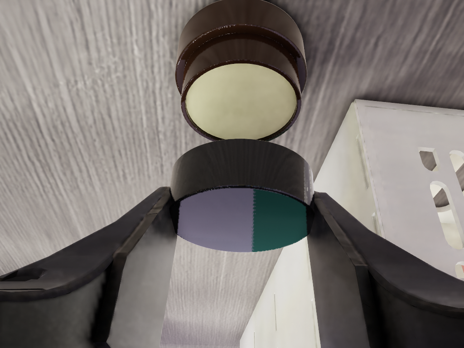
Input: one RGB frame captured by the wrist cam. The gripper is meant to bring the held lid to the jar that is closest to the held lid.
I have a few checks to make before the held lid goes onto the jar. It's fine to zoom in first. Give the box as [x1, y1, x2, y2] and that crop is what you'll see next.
[120, 40, 370, 290]
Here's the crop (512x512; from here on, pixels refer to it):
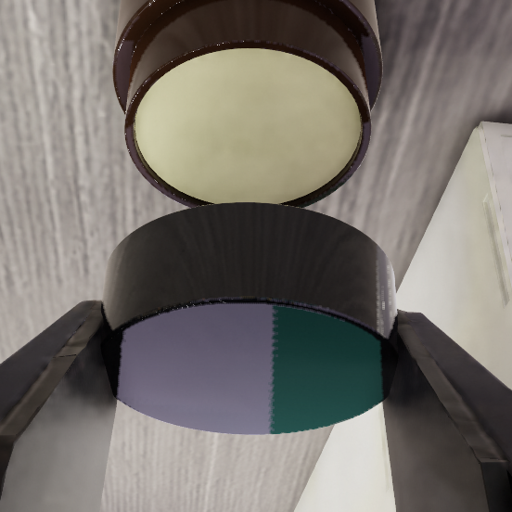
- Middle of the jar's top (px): (247, 139)
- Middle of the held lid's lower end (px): (249, 286)
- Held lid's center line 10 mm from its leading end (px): (247, 343)
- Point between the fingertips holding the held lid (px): (248, 299)
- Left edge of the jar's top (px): (123, 140)
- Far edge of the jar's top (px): (248, 219)
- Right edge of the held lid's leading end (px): (393, 288)
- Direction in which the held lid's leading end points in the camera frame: [0.03, -0.85, 0.53]
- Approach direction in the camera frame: [0.01, -0.80, 0.60]
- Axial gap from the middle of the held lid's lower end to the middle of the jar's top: 22 mm
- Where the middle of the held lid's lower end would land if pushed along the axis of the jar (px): (248, 182)
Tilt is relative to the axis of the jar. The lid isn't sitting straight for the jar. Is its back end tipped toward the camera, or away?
Away
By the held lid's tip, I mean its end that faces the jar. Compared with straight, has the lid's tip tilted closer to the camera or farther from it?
Closer to the camera.
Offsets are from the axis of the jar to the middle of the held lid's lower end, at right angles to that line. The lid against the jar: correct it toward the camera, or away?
toward the camera
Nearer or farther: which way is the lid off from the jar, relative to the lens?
Farther
